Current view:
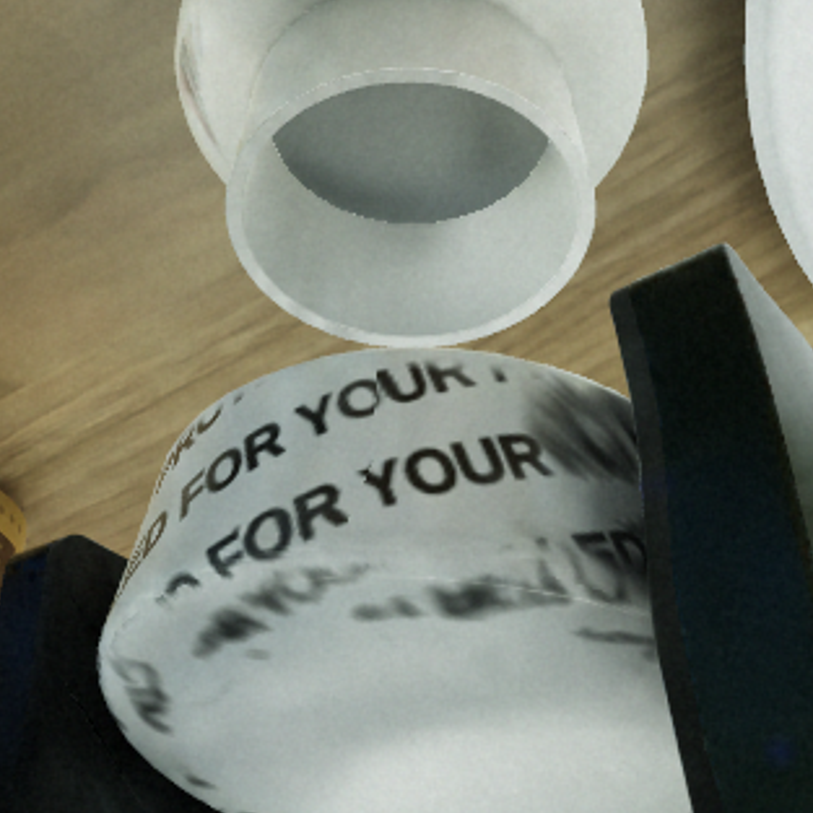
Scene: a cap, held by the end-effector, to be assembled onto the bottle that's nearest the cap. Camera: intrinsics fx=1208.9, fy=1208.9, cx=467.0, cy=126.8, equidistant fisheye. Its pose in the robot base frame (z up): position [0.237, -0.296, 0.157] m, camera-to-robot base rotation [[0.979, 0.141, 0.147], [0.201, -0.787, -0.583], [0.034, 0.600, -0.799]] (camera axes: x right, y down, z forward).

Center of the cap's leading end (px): (450, 540)
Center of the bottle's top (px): (410, 222)
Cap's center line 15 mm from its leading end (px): (433, 733)
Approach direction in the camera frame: [-0.03, -0.60, 0.80]
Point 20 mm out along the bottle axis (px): (410, 409)
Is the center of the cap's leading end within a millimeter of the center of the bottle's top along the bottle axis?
No
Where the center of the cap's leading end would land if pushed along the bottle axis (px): (442, 238)
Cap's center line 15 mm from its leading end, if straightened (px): (457, 744)
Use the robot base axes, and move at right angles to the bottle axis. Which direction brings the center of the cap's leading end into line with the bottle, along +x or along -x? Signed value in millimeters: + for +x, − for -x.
-2.9
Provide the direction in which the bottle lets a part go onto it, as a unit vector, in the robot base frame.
[0.00, 0.00, -1.00]
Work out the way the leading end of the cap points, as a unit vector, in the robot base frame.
[0.11, -0.07, -0.99]
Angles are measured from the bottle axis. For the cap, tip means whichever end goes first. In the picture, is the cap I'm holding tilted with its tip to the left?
No
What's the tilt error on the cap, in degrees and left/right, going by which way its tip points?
5° right
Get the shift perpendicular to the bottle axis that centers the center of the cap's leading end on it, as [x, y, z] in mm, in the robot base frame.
[-2.9, 1.3, 0.0]
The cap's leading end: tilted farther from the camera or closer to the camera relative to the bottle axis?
Farther
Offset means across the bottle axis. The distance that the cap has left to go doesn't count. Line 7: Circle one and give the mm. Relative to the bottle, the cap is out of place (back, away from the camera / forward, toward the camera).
Back, away from the camera, 1.9 mm
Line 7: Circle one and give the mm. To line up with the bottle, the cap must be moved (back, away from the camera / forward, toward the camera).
Forward, toward the camera, 1.9 mm
